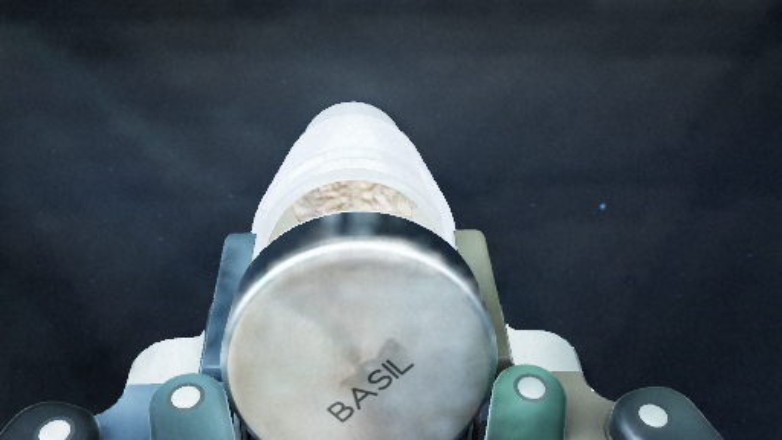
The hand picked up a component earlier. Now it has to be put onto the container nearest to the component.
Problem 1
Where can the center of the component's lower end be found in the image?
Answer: (358, 326)
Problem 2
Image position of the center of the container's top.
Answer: (354, 268)
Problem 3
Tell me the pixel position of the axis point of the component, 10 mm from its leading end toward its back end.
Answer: (360, 357)
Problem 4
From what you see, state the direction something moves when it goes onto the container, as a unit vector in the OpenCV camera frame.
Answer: [-0.05, -0.23, 0.97]
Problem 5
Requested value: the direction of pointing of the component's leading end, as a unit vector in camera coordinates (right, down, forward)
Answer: [-0.06, -0.38, 0.92]
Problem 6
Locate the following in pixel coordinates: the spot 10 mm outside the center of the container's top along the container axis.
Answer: (354, 285)
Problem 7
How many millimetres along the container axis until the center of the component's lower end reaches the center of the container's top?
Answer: 13.4 mm
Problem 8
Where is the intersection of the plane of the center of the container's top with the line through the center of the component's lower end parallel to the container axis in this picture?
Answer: (357, 300)
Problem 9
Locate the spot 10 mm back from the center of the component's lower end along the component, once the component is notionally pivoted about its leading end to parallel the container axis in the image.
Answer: (359, 349)
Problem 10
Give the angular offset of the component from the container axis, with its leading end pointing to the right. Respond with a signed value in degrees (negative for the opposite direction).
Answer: 0
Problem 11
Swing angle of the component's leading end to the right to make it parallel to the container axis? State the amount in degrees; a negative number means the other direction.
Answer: 0
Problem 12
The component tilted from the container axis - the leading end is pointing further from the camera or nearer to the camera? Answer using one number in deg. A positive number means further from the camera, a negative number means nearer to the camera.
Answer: -9
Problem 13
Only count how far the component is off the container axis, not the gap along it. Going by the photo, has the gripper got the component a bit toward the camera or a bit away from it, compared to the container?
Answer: A bit away from the camera, 6.3 mm.
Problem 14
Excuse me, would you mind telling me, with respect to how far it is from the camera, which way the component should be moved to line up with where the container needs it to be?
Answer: Nearer the camera
